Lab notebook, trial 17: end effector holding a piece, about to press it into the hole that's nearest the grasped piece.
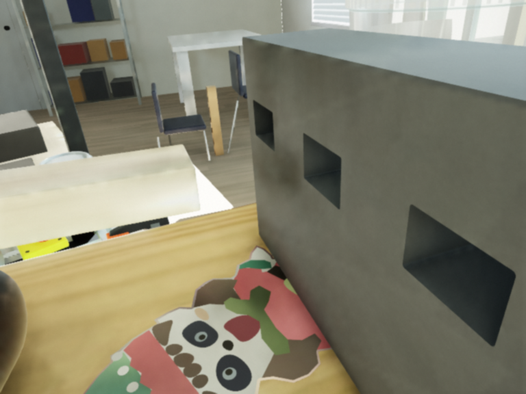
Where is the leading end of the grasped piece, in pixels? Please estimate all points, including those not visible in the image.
x=191, y=175
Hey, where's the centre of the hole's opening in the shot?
x=320, y=169
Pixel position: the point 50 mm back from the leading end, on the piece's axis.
x=15, y=204
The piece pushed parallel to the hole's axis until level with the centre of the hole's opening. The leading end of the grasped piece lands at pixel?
x=314, y=151
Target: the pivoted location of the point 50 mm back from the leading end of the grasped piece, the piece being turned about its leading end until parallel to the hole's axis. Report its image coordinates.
x=16, y=209
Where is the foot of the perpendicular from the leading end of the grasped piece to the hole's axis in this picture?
x=196, y=195
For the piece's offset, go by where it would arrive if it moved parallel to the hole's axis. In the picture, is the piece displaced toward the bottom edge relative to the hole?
No
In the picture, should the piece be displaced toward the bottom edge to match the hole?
Yes
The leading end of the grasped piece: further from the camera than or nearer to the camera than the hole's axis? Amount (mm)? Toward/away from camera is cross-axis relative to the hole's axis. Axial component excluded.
Further, 2.4 mm
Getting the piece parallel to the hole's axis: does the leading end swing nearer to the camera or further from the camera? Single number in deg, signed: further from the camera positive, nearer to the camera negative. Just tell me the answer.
0
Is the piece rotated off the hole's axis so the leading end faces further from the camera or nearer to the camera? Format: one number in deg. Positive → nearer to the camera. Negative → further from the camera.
0
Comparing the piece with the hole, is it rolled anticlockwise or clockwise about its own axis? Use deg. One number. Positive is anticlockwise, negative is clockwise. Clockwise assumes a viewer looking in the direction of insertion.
1
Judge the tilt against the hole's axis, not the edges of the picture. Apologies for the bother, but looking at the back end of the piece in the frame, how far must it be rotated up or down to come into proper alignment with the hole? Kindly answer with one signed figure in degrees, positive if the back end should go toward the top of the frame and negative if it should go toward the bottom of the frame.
-2°
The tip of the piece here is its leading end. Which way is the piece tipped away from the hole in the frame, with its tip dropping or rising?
dropping
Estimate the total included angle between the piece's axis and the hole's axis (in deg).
2°
